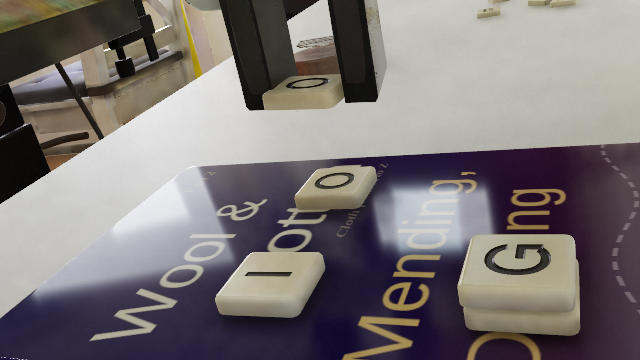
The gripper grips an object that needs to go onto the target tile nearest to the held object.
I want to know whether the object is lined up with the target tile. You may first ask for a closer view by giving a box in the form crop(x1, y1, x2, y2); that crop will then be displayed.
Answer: crop(240, 40, 460, 260)
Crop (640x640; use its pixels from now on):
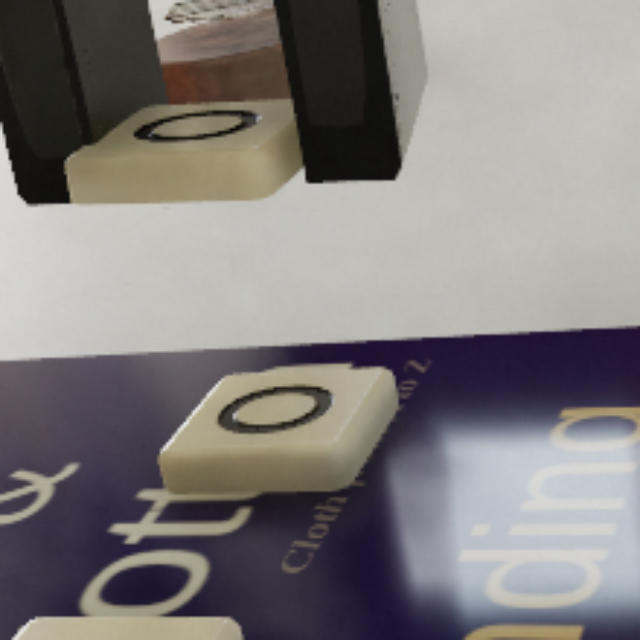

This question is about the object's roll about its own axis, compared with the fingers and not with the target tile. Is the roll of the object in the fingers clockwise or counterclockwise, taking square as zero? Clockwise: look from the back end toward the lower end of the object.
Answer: Clockwise

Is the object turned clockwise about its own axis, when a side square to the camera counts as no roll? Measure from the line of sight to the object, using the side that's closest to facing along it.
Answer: Yes

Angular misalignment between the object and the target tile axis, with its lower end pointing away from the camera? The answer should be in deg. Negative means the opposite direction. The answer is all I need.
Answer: -1

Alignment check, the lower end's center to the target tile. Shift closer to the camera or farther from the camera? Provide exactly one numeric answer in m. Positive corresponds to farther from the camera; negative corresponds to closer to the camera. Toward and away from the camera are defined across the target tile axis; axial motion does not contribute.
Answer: 0.0026

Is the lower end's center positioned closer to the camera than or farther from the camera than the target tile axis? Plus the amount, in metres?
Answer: Closer, 0.0026 m

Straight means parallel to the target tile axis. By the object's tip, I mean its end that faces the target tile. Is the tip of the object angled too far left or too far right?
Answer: Too far left
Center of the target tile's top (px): (276, 408)
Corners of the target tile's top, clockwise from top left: (220, 371), (397, 362), (340, 450), (149, 456)
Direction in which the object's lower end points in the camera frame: [0.13, 0.92, 0.37]
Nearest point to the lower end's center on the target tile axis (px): (222, 161)
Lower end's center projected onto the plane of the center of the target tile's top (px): (260, 422)
